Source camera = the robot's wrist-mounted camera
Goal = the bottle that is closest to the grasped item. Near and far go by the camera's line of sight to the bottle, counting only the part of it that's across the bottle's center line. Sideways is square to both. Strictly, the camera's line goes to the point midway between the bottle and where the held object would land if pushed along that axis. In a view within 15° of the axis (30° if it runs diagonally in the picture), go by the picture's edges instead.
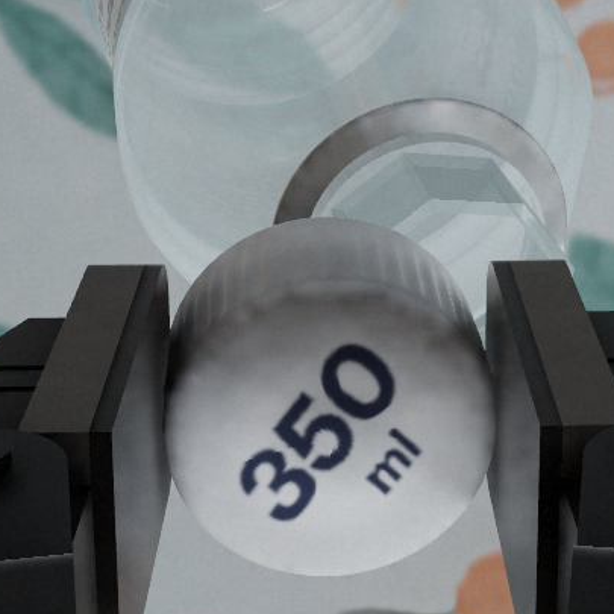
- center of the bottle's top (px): x=456, y=306
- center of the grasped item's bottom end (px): x=323, y=360
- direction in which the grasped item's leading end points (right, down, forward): [-0.10, -0.30, 0.95]
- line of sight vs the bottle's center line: 33°
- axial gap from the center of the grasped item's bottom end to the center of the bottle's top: 0.4 cm
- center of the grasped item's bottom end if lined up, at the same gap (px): x=467, y=326
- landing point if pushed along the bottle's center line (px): x=315, y=339

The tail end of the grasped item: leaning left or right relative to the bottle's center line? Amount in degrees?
left, 5°

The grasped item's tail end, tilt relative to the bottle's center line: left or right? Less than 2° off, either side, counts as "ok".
left

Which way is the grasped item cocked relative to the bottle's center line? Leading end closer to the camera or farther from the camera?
farther
